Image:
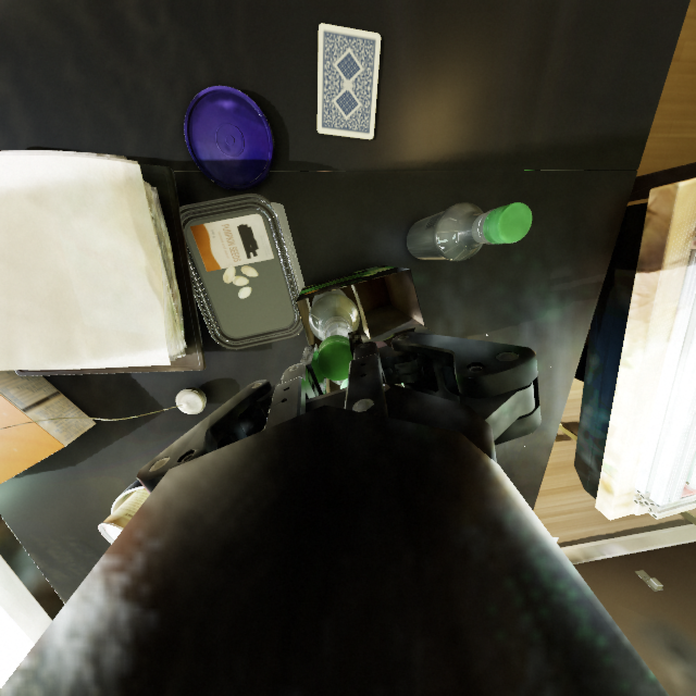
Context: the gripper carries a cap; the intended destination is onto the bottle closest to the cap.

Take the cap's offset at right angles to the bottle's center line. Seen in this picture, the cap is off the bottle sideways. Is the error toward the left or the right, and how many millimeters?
Toward the left, 4 mm
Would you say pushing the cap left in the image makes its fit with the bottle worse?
Yes
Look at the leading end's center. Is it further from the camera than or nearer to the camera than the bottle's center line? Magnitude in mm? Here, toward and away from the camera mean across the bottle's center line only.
1 mm further
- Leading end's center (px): (337, 352)
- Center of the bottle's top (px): (339, 340)
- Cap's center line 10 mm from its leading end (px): (337, 358)
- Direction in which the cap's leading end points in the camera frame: [-0.06, -0.35, 0.94]
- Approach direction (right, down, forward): [-0.11, -0.33, 0.94]
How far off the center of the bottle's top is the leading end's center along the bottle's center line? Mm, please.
Unclear from this far: roughly 13 to 33 mm. A closer look would help.
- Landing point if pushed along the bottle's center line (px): (335, 342)
